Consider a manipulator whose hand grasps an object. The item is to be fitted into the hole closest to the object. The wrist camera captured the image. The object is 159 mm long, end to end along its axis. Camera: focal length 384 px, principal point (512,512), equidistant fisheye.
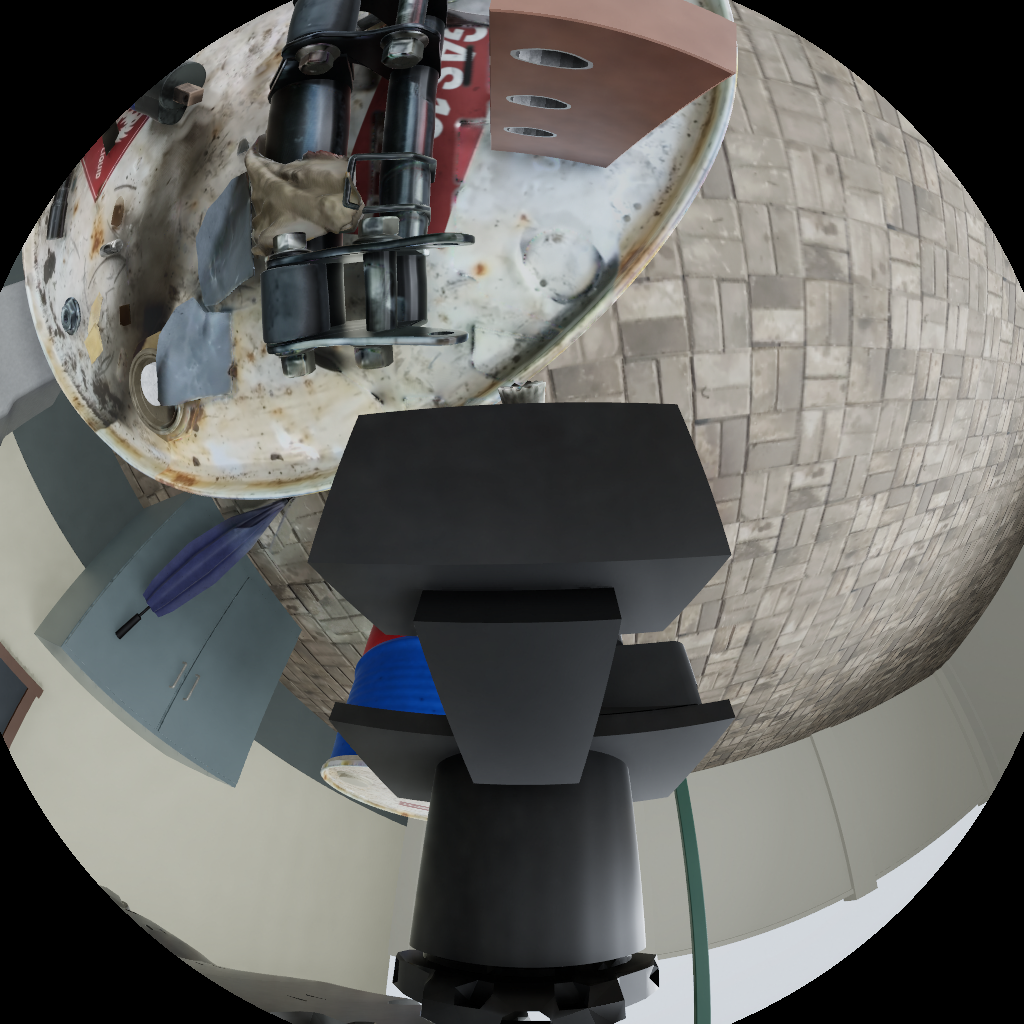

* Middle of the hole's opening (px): (538,101)
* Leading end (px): (521,382)
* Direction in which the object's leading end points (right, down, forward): [-0.06, -0.80, -0.60]
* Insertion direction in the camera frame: [0.11, -0.82, -0.56]
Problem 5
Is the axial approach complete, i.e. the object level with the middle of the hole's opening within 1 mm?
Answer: No
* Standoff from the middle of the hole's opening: 102 mm
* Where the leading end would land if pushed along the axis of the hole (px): (560,96)
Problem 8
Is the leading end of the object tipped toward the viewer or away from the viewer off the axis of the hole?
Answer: Toward
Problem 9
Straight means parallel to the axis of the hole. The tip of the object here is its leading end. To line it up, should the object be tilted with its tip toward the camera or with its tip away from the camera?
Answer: Tilt it 3° with its tip away from the camera.
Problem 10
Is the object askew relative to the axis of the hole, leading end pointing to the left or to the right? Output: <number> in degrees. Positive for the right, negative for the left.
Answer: -10
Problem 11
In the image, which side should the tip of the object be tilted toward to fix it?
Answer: Right
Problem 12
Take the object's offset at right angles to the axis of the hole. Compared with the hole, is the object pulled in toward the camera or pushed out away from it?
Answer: Pulled in
